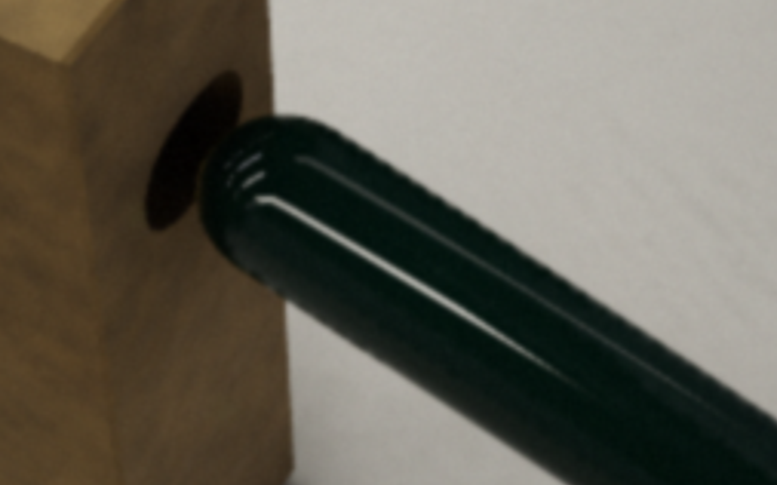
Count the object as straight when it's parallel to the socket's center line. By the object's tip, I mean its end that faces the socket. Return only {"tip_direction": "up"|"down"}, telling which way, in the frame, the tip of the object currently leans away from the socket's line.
{"tip_direction": "up"}

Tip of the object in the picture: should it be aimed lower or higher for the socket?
lower

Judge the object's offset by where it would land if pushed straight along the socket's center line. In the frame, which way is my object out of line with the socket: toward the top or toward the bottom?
top

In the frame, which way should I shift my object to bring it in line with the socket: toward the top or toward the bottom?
bottom

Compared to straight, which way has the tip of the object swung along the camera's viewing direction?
Toward the camera
